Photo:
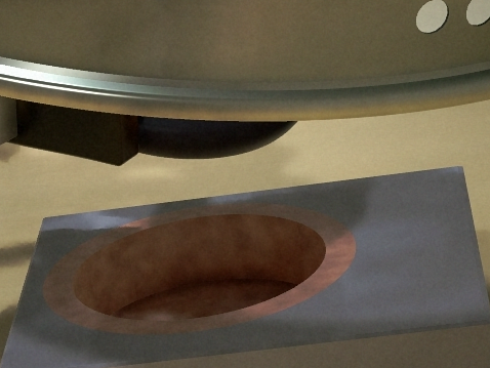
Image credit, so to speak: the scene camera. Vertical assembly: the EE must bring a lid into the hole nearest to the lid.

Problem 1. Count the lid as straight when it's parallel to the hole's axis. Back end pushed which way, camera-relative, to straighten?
Away from the camera.
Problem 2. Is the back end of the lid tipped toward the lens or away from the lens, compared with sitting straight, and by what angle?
Toward the lens, 8°
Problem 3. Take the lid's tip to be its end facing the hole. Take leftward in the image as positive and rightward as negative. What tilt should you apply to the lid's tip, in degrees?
-11°
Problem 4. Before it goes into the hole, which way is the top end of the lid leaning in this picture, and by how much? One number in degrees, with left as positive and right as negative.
-11°
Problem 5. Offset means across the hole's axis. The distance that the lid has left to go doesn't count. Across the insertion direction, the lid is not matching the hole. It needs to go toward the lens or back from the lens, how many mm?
Back from the lens, 1.7 mm.
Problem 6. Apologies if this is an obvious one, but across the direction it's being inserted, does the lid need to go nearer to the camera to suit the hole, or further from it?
further
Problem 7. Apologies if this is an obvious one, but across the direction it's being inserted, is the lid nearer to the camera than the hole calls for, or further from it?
nearer
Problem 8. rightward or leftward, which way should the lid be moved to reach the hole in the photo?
leftward
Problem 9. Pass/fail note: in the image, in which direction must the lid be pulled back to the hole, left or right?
Left
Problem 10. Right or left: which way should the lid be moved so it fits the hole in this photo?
left
